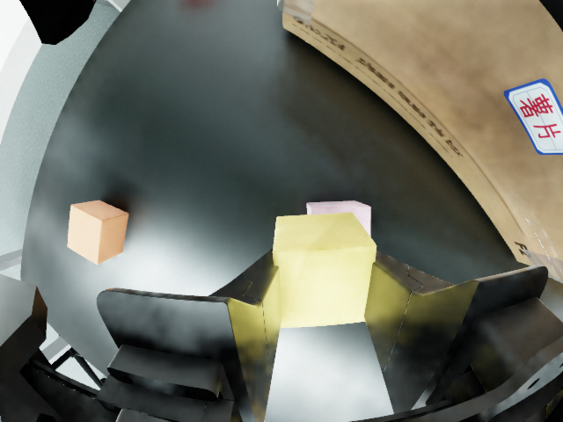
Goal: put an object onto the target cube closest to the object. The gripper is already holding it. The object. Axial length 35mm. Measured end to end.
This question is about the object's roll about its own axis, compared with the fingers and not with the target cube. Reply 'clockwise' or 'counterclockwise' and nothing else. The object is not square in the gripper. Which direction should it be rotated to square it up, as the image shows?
clockwise
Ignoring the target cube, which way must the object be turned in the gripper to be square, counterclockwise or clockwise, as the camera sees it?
It must be turned clockwise in the gripper.
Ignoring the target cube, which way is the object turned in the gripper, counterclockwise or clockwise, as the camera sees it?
It's turned counterclockwise in the gripper.
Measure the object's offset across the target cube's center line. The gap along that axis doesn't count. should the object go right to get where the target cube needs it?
yes
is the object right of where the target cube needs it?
no
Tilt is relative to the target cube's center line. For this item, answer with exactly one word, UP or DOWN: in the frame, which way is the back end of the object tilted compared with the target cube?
DOWN
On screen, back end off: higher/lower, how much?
Lower, 11°
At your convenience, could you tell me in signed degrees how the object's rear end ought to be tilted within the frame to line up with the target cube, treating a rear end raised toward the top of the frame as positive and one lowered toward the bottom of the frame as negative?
+11°
